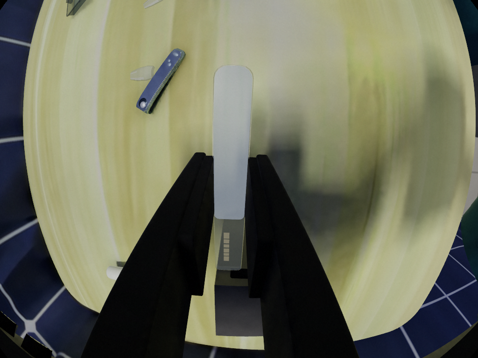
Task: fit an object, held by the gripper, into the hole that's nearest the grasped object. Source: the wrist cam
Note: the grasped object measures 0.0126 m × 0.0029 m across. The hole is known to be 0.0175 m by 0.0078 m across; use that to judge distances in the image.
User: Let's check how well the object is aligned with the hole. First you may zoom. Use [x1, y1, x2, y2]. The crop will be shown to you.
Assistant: [130, 160, 280, 310]
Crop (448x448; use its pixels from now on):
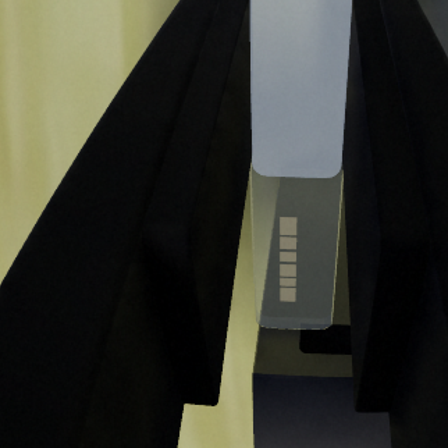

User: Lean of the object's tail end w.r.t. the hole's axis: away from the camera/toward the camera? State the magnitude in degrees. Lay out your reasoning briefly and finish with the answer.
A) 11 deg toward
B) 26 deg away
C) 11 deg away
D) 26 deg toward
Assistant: If it were straight, the object would be seen about 51° from end-on
It's seen about 40° from end-on
Its tail end leans 51 - 40 = 11° toward the camera, so its leading end points away from the camera
Answer: A

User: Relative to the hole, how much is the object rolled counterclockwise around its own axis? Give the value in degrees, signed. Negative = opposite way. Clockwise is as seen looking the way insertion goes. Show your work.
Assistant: Across its leading end, its midline runs from (257, 322) to (331, 324)
Matched to the hole, that would run from (257, 322) to (331, 325)
So it's rolled about 1° counterclockwise
Answer: 1

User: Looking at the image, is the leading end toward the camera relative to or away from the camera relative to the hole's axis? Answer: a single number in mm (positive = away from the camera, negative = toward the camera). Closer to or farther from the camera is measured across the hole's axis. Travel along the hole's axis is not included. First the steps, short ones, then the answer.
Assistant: Leading end at (294, 323), hole at (352, 339)
Gap along the axis ≈ 0.7 mm
Pushed straight in, it lands at (293, 326)
Its miss has a component of 8.6 px away from the camera
Scale that way ≈ 3.75 px/mm
Offset = 8.6 / 3.75 = 2.3 mm
Answer: 2.3

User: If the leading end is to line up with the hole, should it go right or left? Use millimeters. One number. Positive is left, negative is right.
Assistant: -9.9

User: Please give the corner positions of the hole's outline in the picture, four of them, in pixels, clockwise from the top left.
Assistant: (300, 323), (402, 325), (408, 354), (299, 353)

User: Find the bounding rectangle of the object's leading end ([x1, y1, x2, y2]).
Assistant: [256, 316, 331, 331]

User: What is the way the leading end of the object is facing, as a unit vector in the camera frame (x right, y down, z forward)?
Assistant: [-0.04, 0.91, 0.42]

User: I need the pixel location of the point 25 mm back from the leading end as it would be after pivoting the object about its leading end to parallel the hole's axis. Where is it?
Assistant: (299, 194)

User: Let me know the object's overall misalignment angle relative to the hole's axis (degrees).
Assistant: 11
